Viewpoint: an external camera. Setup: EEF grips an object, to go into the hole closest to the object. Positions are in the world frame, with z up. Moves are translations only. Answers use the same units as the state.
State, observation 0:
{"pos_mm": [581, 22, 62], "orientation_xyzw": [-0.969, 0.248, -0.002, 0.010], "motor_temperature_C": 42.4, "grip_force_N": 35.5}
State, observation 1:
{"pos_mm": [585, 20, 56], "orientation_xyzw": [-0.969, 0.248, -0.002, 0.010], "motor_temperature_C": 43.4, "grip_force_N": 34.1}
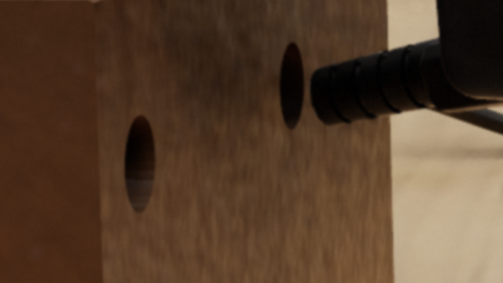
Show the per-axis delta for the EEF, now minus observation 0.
[4, -2, -6]
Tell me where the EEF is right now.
[585, 20, 56]
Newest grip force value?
34.1 N
